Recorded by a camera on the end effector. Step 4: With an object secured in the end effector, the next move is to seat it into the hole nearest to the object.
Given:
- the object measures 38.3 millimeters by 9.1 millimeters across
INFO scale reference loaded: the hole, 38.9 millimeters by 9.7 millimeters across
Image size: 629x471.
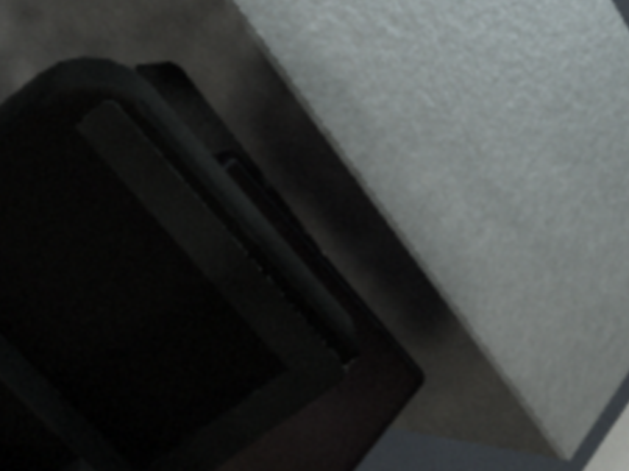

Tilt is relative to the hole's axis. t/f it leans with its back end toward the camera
false
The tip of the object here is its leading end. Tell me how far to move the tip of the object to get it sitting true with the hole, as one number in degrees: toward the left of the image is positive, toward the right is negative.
2.0°
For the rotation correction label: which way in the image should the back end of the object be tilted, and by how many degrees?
Right, 2.0°
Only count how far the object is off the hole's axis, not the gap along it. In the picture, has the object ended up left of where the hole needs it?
No
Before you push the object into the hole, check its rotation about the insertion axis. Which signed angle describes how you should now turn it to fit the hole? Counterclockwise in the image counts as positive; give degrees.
-6.4°
